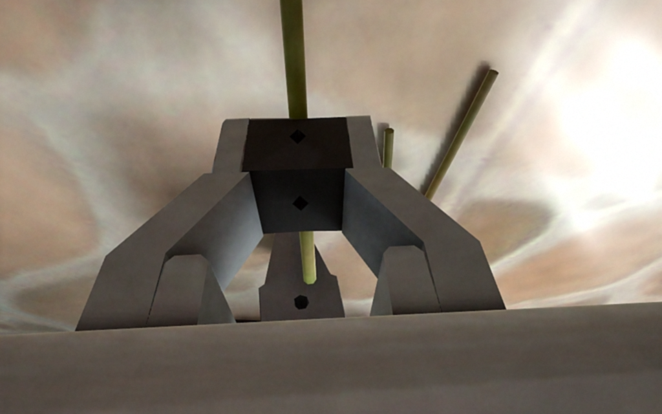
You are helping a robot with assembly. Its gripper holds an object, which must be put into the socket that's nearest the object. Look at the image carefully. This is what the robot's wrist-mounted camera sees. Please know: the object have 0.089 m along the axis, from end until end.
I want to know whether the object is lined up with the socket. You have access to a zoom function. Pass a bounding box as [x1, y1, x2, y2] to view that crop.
[260, 210, 370, 320]
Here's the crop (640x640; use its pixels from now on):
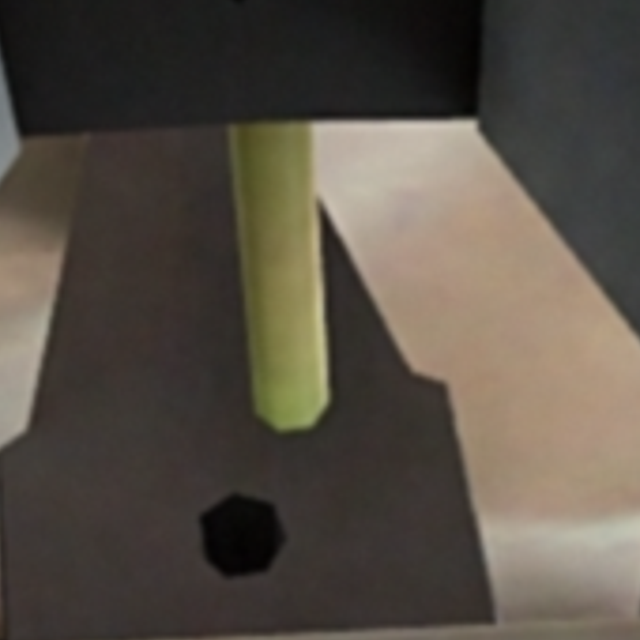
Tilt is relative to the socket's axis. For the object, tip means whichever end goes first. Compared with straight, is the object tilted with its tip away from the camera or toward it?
It's tilted with its tip toward the camera.
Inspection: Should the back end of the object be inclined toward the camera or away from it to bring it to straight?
The back end should be inclined 5° toward the camera.
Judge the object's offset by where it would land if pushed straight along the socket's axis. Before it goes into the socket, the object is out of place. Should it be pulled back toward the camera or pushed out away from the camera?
Pulled back
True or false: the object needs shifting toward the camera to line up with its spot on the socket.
True
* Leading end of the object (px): (291, 400)
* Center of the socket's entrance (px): (240, 535)
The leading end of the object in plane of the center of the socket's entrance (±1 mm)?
No
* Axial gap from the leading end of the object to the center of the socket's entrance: 1.0 cm
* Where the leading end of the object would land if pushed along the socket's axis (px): (295, 485)
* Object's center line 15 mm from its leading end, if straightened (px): (283, 244)
